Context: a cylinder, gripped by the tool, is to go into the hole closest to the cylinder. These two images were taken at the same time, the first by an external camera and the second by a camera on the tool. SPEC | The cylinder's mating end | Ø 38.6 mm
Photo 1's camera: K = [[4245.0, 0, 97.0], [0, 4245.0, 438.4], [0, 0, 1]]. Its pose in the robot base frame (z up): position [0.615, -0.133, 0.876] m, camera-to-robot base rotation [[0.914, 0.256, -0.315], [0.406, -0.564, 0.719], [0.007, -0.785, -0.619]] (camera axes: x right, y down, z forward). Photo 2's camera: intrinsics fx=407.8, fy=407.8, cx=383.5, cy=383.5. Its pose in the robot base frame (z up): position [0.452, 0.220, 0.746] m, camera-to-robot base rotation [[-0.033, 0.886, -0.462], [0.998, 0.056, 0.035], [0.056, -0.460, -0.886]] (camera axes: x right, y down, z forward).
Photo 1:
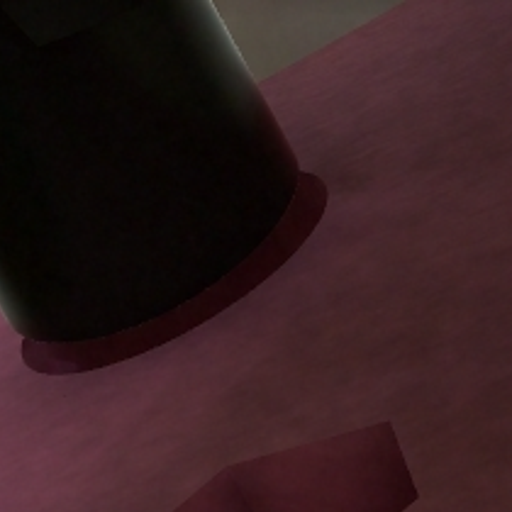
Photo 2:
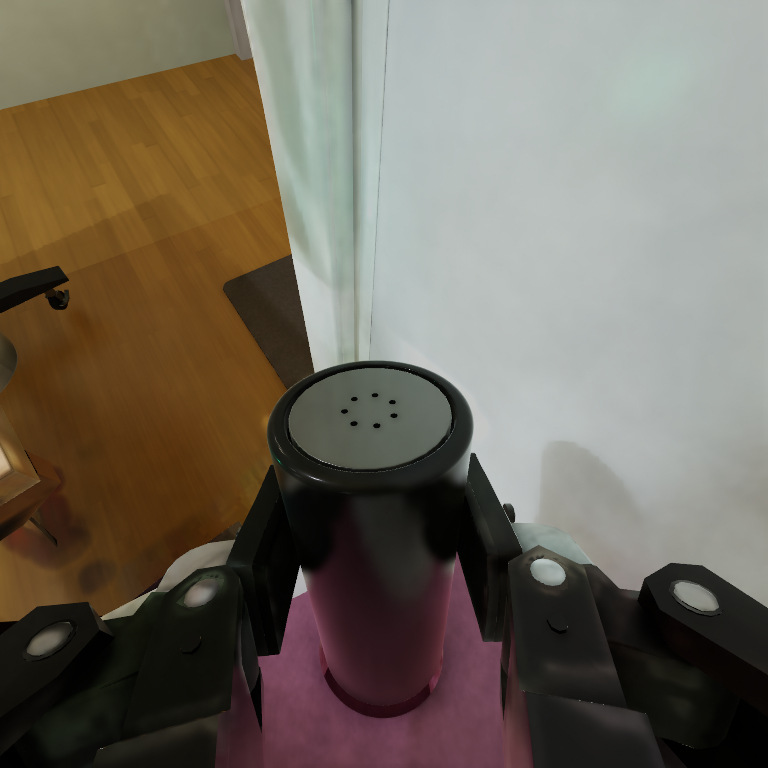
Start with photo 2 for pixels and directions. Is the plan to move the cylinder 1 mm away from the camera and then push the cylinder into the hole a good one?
No. That move goes the wrong way. Swing the cylinder's back end 5° right and 5° away from the camera, pivoting on its leading end. Move the cylinder 1 mm toward the camera. Then slide it straight in.
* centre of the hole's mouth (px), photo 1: (173, 271)
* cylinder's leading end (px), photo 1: (151, 238)
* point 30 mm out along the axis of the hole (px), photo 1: (44, 51)
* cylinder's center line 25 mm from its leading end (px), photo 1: (47, 62)
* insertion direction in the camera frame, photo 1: [0.49, 0.80, 0.35]
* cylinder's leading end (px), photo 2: (383, 634)
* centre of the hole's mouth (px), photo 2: (381, 643)
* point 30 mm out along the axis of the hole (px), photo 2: (388, 586)
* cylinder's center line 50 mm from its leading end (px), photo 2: (377, 537)
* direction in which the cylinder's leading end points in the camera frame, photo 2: [0.03, 0.83, 0.56]
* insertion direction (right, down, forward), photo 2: [-0.07, 0.86, 0.50]
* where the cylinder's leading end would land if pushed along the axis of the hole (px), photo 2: (382, 641)
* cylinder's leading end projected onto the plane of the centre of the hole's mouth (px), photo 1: (170, 270)
